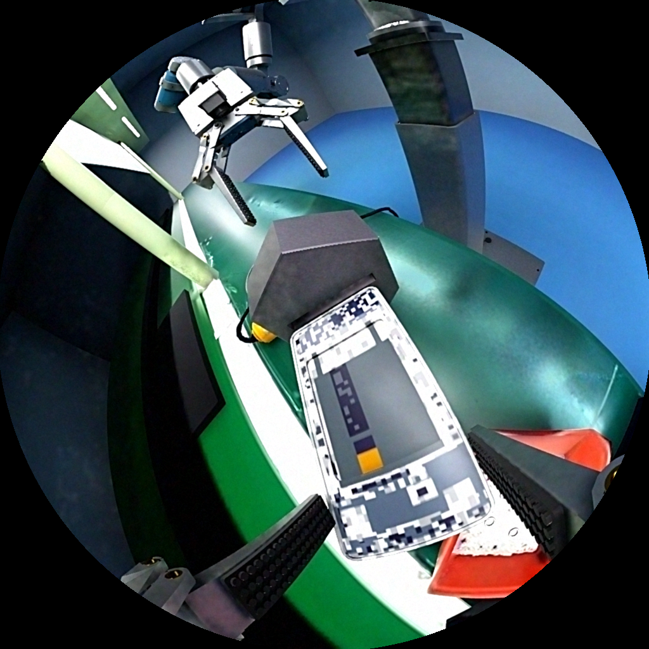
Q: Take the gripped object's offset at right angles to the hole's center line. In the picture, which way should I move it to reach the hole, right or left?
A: right
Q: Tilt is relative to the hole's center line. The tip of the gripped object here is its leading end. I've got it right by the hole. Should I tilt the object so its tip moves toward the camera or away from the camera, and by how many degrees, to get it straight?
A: Tip toward the camera, 9°
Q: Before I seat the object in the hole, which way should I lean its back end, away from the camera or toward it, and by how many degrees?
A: Away from the camera, by 9 degrees.
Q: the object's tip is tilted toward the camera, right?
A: no
